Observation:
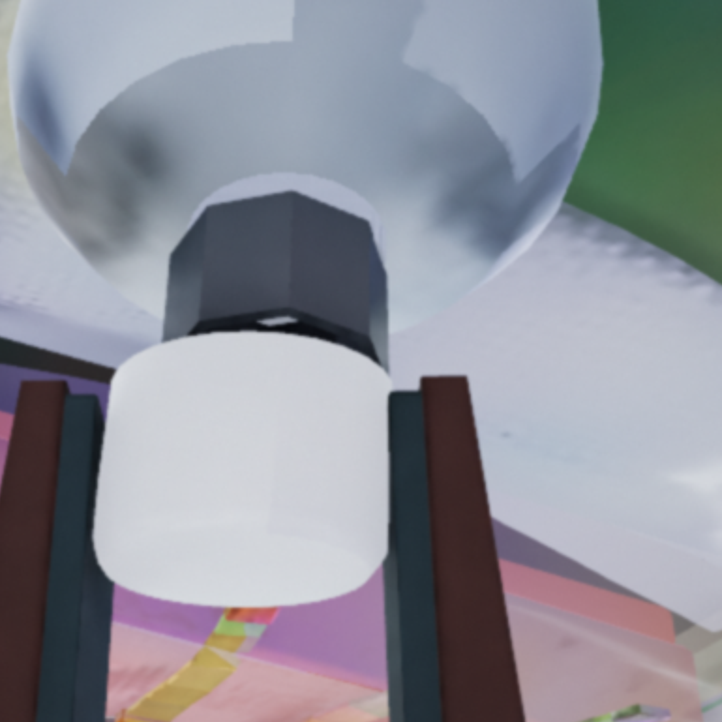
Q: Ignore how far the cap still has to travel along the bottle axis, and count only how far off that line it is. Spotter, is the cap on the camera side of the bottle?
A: Yes

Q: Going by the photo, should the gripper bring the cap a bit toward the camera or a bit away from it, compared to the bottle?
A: A bit away from the camera, 2 mm.

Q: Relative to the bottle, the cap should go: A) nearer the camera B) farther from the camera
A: B

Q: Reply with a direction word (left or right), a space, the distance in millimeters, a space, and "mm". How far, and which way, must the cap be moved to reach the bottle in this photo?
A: right 2 mm

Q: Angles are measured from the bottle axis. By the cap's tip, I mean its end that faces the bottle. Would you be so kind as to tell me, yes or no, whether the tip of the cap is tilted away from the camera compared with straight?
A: No

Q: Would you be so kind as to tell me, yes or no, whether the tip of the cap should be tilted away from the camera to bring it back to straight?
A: Yes

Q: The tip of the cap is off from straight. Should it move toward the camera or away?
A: away
